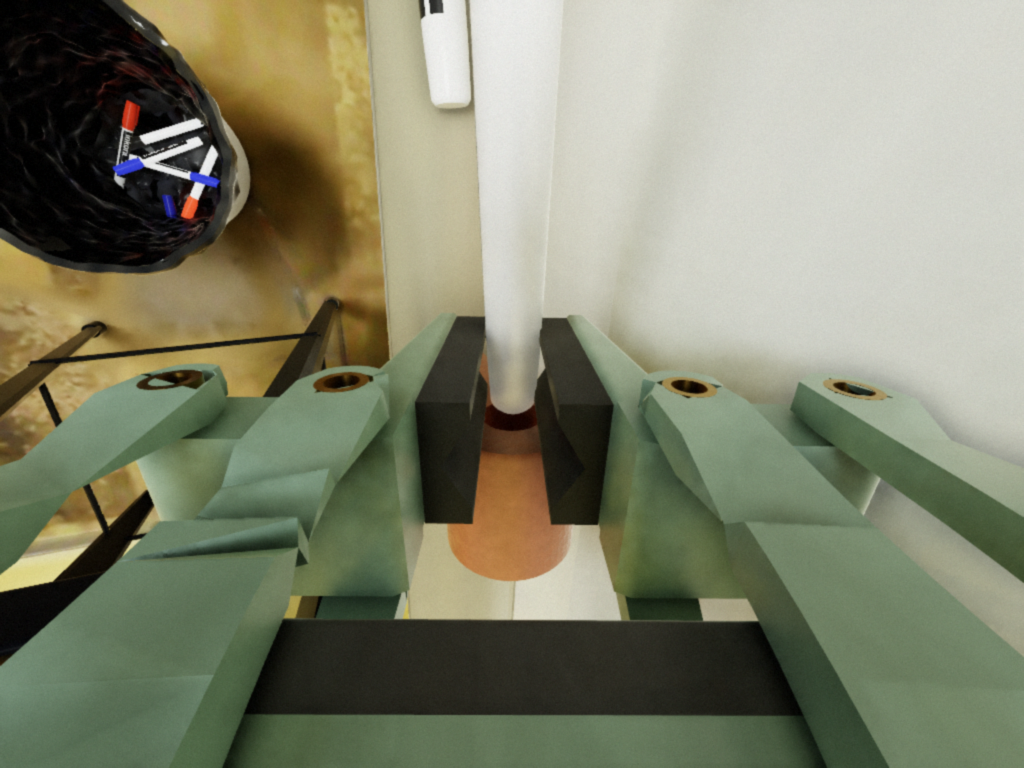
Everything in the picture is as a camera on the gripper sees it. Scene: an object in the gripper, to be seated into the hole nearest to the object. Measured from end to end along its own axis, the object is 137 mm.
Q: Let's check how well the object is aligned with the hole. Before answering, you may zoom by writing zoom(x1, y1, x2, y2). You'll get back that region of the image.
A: zoom(390, 230, 630, 470)
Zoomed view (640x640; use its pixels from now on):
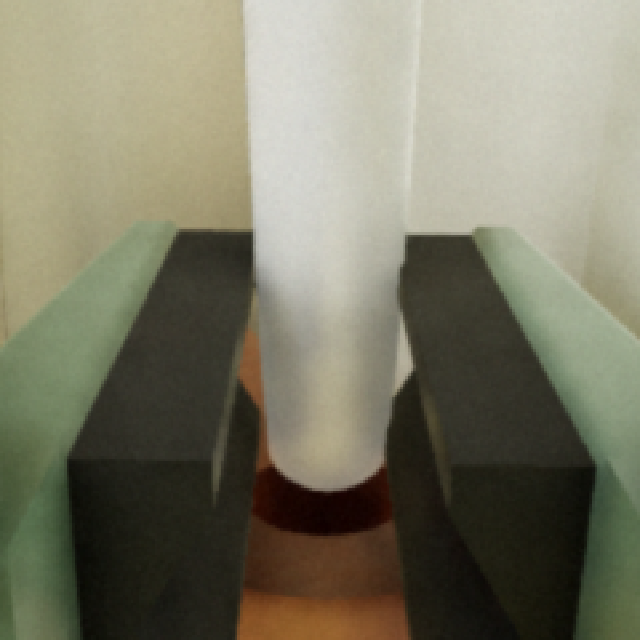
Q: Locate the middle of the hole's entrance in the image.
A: (325, 493)
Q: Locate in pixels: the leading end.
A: (328, 454)
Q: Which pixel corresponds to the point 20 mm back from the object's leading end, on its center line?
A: (329, 301)
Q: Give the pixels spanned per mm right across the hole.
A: 9.6
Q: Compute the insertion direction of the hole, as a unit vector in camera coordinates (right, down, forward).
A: [-0.02, 0.91, 0.41]
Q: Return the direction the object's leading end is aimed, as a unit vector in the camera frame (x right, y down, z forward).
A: [0.00, 0.71, 0.70]
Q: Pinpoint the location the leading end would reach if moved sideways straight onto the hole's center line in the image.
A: (326, 454)
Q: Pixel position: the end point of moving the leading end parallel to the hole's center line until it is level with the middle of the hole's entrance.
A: (327, 494)
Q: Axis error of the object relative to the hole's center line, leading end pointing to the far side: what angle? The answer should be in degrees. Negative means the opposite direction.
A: +20.2
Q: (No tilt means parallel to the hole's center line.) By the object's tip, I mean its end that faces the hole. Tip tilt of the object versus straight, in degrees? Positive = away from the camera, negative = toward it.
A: +20.2°
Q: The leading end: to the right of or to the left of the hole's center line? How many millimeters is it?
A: 0 mm
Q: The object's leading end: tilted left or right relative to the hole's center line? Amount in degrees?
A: 0.5° right
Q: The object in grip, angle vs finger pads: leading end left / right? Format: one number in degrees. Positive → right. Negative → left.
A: +1.0
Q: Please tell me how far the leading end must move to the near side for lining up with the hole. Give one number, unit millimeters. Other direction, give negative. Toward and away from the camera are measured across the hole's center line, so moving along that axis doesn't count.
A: 0
